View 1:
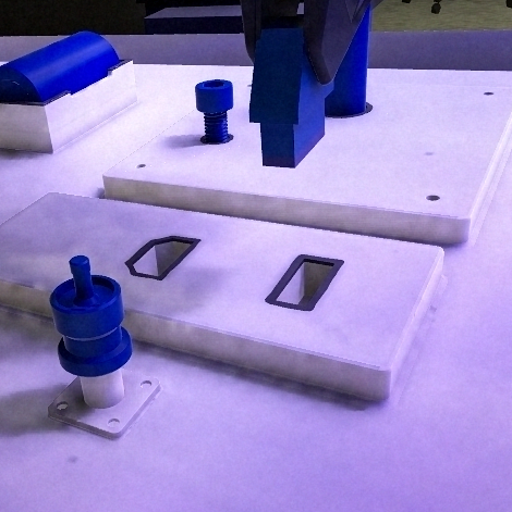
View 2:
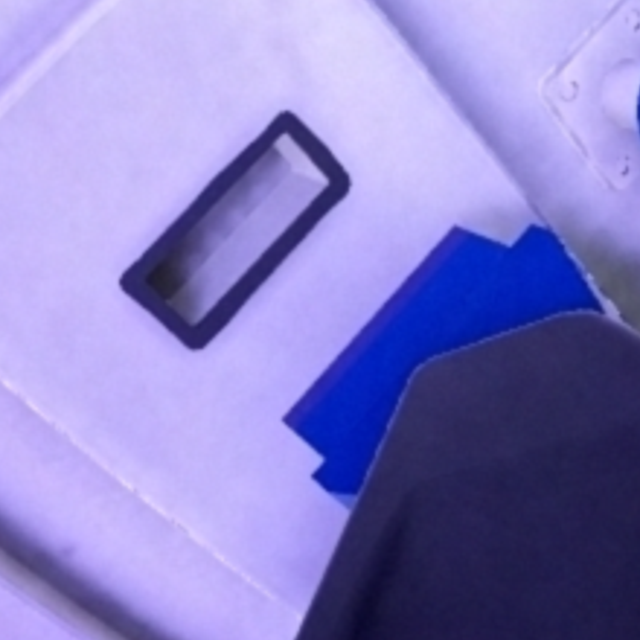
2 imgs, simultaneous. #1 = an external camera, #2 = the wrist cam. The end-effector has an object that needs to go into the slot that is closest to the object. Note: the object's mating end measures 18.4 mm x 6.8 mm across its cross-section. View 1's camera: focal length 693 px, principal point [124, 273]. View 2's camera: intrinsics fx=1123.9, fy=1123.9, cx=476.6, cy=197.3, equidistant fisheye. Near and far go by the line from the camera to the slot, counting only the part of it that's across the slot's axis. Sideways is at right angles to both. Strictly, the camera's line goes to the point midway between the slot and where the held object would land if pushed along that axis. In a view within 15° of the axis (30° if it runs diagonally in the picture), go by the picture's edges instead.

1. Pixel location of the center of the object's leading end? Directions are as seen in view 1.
[294, 149]

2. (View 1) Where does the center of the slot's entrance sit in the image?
[305, 281]

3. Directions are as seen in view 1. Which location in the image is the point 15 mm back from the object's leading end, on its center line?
[292, 77]

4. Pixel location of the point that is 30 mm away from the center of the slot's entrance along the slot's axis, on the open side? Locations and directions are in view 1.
[305, 155]

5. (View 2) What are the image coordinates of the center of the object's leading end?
[397, 349]

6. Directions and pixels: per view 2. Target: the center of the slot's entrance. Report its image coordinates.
[240, 230]

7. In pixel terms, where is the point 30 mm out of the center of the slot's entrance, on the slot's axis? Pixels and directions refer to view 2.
[382, 313]

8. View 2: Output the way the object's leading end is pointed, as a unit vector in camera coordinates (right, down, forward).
[-0.53, -0.18, 0.83]

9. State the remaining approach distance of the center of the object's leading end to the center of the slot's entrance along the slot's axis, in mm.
31 mm

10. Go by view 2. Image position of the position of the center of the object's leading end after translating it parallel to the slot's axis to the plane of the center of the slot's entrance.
[250, 256]

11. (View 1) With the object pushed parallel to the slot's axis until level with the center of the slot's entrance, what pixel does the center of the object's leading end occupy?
[295, 276]

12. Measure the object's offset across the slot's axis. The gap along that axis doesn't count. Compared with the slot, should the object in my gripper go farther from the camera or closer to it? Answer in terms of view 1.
It should go closer to the camera.

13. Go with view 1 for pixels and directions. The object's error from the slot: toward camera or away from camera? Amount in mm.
Away from camera, 2 mm.

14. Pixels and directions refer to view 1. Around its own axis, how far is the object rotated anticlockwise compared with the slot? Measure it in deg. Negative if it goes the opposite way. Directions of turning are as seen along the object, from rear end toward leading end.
+1

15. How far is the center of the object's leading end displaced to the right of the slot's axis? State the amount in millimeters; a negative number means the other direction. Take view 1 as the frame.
-2

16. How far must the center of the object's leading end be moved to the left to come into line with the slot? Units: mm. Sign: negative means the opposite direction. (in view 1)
-2

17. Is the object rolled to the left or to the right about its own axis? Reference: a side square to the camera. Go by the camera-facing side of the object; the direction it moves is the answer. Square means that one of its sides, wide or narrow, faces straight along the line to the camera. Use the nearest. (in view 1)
left

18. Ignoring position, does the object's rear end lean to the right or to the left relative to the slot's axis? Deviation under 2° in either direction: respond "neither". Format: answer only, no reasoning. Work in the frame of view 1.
neither

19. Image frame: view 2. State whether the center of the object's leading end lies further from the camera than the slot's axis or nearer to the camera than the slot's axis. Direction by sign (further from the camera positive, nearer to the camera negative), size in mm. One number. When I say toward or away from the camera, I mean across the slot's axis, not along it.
+2
